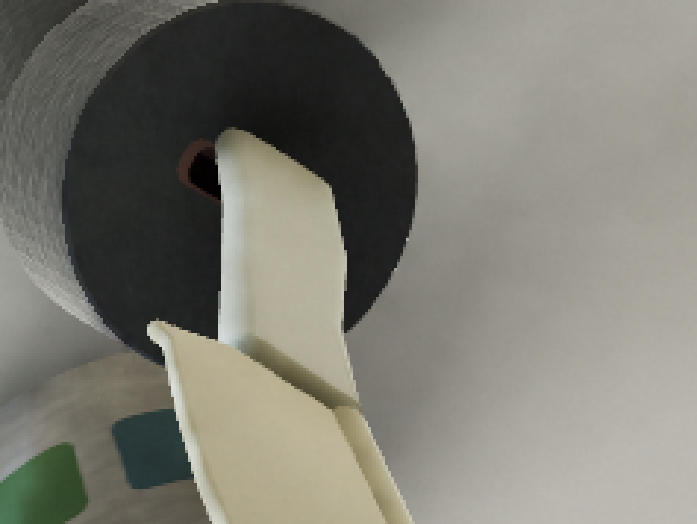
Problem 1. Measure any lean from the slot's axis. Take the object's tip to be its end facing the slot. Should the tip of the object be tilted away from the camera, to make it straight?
No

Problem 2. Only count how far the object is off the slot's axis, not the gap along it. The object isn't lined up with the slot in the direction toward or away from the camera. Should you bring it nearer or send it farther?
Nearer

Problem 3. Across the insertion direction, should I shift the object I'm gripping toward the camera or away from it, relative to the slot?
I should shift it toward the camera.

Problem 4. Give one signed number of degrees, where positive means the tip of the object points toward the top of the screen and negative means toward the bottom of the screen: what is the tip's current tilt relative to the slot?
9.6

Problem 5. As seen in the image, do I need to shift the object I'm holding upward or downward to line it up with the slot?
downward

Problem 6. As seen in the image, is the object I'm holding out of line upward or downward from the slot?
upward

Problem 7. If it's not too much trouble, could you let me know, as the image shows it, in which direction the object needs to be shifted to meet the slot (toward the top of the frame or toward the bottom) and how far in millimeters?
Toward the bottom of the frame, 3.2 mm
